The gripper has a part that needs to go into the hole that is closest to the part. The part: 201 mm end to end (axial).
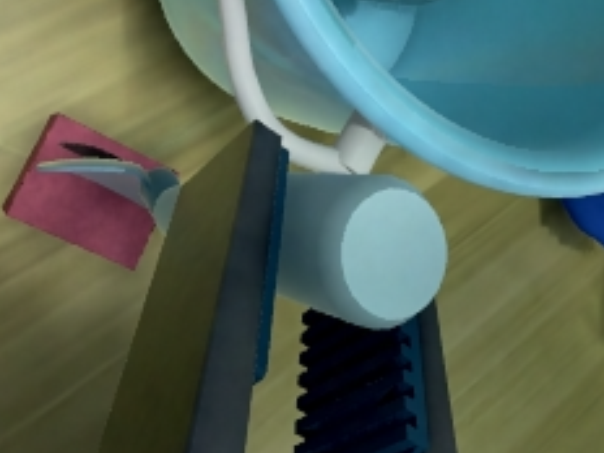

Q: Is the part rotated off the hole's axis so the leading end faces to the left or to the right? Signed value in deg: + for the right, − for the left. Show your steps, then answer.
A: Leading end at (103, 184)
50 mm back along its center line: (134, 186)
If it were straight, that would be at (131, 196)
The difference has a component of 3.4 px to the right
At about 2.85 px/mm, that's 3.4 / 2.85 = 1.2 mm
Its rear end leans asin(1.2 / 50) = 1° that way, so its leading end points to the left
So: -1
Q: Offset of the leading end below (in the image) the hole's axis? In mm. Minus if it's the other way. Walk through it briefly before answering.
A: Leading end at (103, 184), hole at (107, 160)
Gap along the axis ≈ 20.1 mm
Pushed straight in, it lands at (94, 180)
Its miss has a component of 19.8 px toward the bottom of the picture
Scale that way ≈ 2.27 px/mm
Offset = 19.8 / 2.27 = 8.7 mm
So: 8.7
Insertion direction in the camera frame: [-0.37, 0.07, 0.92]
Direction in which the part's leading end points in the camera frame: [-0.40, 0.13, 0.91]
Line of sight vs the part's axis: 12 degrees
